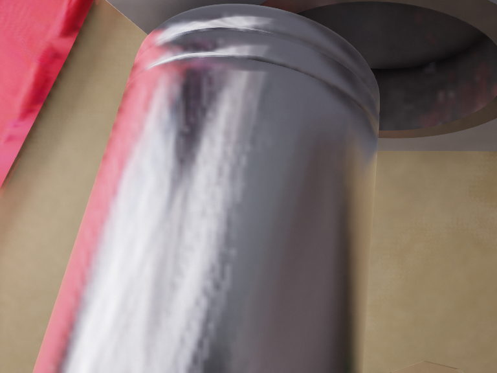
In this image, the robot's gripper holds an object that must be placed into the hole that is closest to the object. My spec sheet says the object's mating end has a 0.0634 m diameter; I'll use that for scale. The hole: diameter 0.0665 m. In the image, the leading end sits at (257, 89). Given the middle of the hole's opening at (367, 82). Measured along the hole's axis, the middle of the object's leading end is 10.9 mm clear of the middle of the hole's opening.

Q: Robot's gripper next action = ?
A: Tilt the object's back end 3° to the left and 8° away from the viewer, pivoting on its leading end. Move the object 29.2 mm to the right and 6.7 mm away from the viewer. Then guide it straight in.
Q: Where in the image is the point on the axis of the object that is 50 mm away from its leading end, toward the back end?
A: (221, 276)
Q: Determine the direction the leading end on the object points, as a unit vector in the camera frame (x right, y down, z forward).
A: [0.17, -0.92, 0.35]
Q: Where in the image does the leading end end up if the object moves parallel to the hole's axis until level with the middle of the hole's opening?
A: (265, 53)
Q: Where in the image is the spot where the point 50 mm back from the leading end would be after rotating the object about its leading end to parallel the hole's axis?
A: (215, 277)
